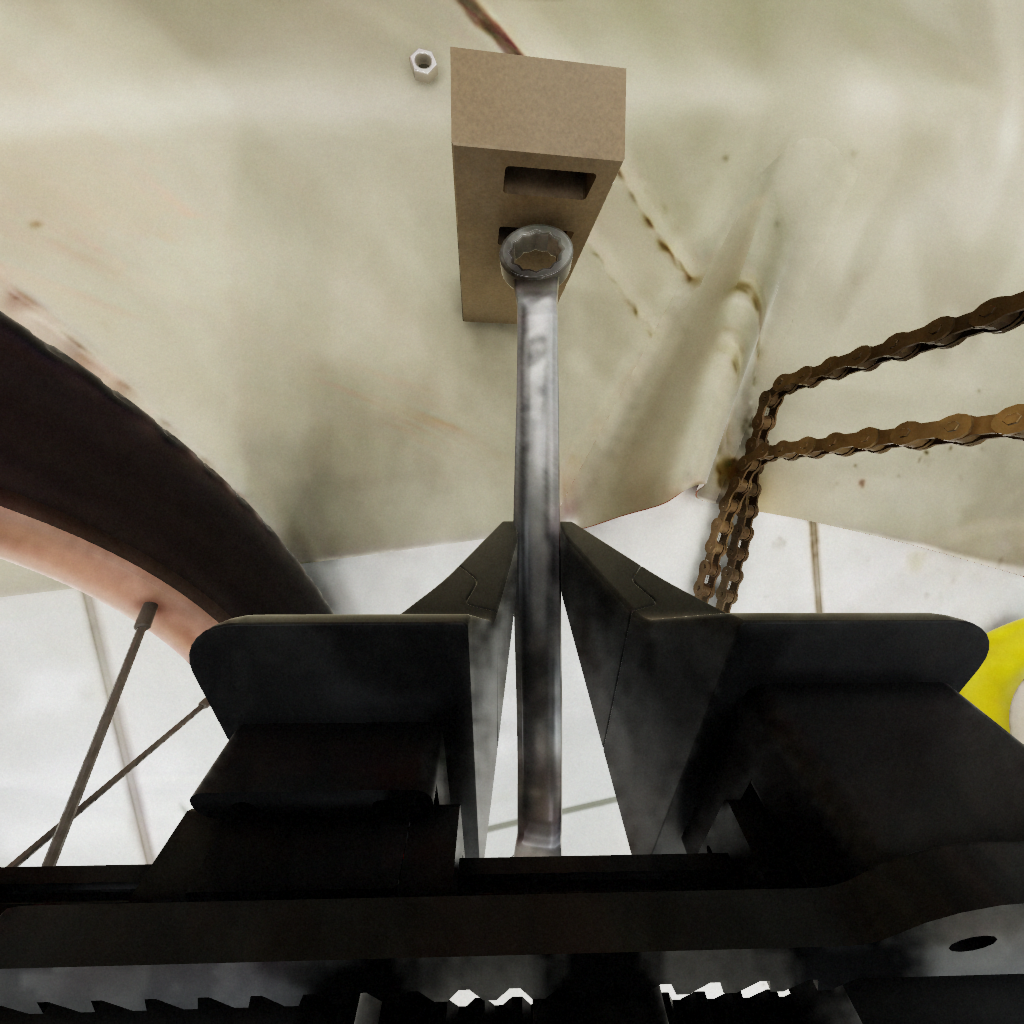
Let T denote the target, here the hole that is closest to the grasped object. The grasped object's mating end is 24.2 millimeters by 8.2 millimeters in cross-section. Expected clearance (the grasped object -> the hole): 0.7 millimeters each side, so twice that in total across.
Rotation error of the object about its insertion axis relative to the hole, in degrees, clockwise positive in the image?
-11
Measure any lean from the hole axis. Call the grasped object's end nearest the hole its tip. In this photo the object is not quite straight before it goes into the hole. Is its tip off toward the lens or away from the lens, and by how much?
Away from the lens, 8°
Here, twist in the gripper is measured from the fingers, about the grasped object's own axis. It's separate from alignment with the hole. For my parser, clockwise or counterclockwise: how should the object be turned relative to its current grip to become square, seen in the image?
clockwise
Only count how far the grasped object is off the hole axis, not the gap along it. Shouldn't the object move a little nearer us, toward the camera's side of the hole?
No
